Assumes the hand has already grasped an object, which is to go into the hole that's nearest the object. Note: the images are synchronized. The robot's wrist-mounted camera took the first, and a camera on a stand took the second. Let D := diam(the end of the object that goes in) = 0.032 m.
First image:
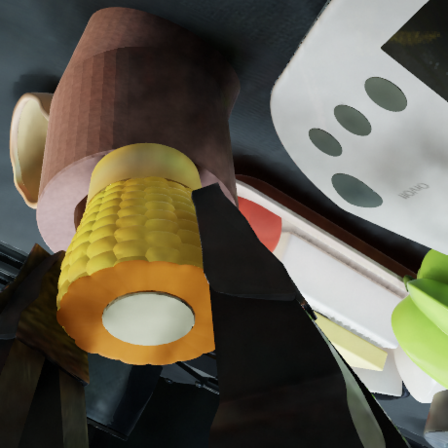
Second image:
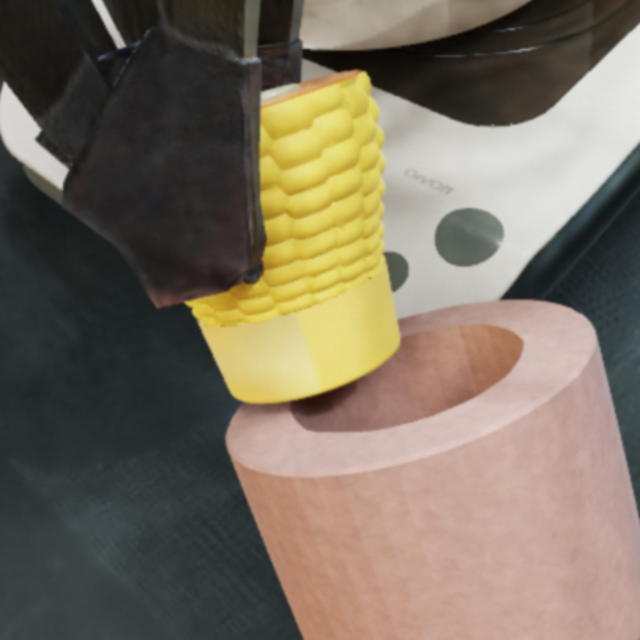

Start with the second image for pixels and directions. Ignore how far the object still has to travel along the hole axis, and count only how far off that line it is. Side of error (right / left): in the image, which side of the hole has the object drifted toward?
Left

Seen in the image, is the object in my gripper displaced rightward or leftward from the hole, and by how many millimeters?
Leftward, 12 mm

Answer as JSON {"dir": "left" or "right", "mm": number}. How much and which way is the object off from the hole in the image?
{"dir": "left", "mm": 12}

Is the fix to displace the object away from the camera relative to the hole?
No

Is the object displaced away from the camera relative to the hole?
Yes

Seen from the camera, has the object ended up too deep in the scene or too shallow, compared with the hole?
Too deep
